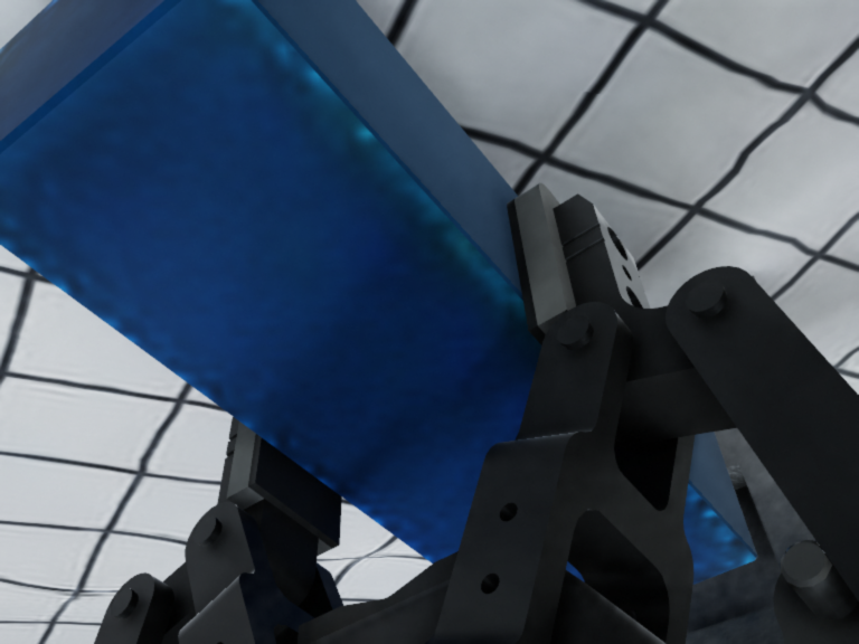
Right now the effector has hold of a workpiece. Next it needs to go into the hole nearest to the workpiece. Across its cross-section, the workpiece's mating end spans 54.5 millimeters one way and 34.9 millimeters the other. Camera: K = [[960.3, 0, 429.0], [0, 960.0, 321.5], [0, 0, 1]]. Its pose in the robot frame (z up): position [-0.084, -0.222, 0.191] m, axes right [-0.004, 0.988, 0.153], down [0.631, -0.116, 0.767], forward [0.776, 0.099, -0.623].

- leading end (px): (629, 540)
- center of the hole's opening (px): (655, 566)
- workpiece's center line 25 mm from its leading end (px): (574, 489)
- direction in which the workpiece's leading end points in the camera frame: [0.59, 0.57, 0.57]
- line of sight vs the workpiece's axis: 38°
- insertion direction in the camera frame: [0.49, 0.49, 0.72]
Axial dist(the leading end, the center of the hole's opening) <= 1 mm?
no
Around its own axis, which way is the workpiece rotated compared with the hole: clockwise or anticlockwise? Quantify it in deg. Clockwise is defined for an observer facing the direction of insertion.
0°
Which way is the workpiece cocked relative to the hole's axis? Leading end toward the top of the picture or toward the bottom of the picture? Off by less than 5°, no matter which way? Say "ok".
down
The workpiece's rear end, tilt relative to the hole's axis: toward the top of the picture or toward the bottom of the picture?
up
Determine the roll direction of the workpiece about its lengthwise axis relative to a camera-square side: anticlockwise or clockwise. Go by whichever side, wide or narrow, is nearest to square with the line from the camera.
clockwise
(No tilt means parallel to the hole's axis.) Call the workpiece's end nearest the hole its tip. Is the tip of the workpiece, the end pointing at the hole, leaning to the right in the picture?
Yes
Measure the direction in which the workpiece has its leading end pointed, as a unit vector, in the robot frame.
[0.80, 0.57, 0.17]
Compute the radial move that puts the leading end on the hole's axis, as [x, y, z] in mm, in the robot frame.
[0.1, -0.1, -0.1]
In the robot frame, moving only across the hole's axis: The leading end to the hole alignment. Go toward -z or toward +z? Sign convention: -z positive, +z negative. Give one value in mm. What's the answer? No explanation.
0.1
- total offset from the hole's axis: 0.2 mm
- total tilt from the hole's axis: 11°
